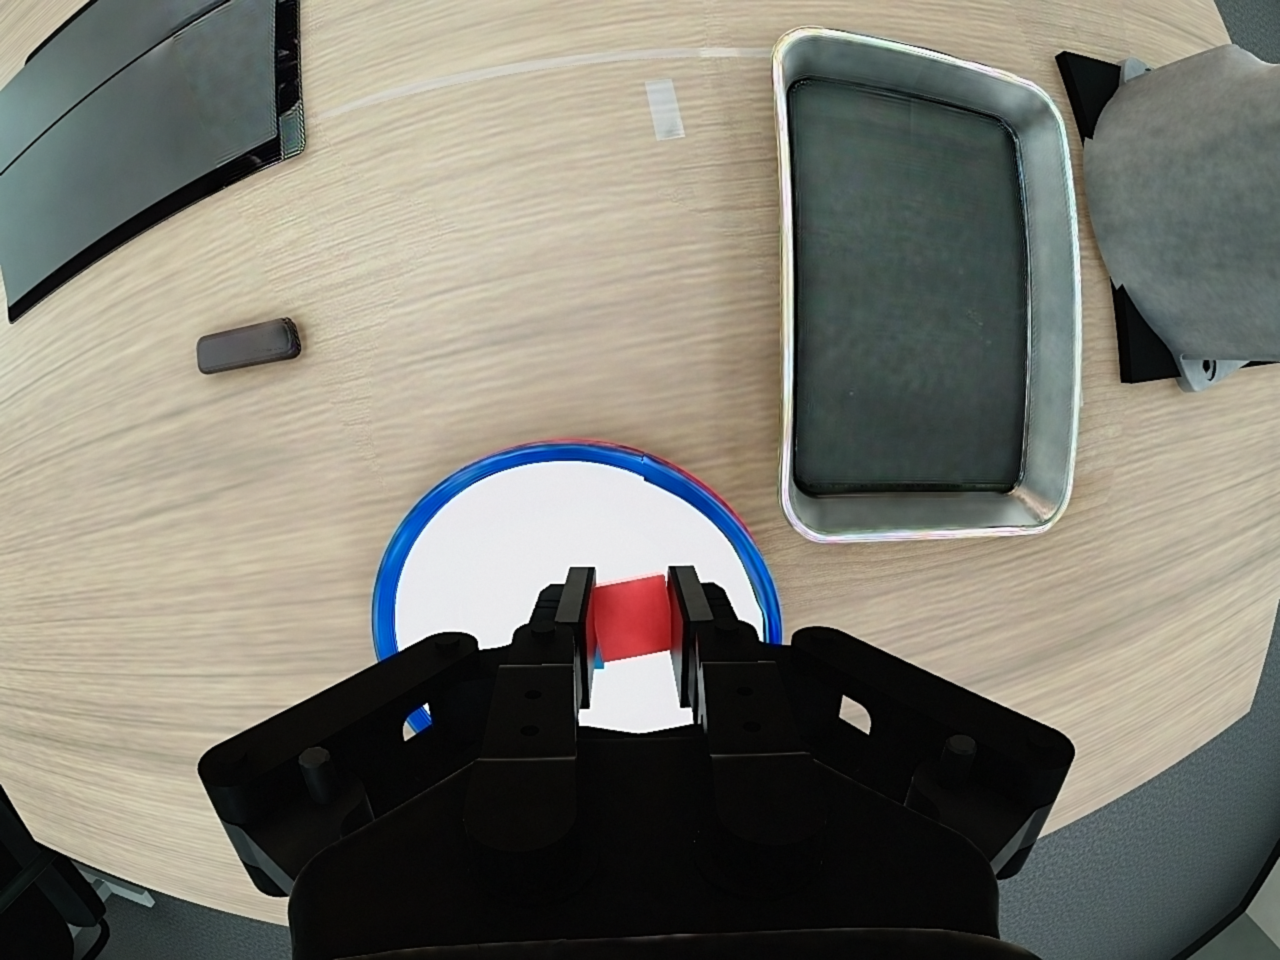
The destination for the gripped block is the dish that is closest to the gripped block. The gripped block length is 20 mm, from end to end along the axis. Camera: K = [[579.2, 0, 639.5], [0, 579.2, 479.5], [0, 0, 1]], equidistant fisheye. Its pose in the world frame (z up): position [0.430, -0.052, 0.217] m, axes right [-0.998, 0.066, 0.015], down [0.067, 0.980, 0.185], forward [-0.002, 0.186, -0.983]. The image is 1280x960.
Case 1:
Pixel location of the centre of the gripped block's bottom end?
(632, 610)

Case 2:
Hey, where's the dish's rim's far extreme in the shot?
(558, 807)

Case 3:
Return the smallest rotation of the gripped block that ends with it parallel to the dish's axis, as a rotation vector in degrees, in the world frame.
[-17, 1, 0]

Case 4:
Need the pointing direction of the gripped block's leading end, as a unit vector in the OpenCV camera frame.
[-0.01, 0.12, 0.99]

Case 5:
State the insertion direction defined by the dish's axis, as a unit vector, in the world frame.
[0.00, 0.00, -1.00]

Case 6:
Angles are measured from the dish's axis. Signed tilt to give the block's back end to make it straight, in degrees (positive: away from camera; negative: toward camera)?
+17°

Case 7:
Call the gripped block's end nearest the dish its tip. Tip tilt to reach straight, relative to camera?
17° toward the camera.

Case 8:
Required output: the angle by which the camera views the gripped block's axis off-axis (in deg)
6°

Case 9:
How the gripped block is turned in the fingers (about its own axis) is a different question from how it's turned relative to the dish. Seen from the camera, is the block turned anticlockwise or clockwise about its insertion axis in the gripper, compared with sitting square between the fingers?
Anticlockwise

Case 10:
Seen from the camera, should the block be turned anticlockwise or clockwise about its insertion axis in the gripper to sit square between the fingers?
Clockwise

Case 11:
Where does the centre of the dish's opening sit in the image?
(571, 657)

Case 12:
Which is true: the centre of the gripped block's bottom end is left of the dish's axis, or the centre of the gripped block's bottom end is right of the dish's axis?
right

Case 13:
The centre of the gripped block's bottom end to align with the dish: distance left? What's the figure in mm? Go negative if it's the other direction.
17.4

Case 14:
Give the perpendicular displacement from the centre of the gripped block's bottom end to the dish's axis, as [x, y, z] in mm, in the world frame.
[22.3, 23.7, 0.0]

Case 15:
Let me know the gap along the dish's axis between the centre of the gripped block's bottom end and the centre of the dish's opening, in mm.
17.7 mm

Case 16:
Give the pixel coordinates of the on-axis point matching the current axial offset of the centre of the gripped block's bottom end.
(565, 684)

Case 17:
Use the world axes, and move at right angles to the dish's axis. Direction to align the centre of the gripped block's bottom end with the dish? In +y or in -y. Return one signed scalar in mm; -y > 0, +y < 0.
-23.7

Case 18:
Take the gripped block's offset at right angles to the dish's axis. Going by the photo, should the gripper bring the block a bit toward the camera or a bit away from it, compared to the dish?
A bit away from the camera, 27.5 mm.

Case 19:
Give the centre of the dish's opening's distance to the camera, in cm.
19.7 cm

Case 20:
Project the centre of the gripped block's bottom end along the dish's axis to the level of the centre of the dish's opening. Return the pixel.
(632, 588)

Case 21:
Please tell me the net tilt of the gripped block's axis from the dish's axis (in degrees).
18°
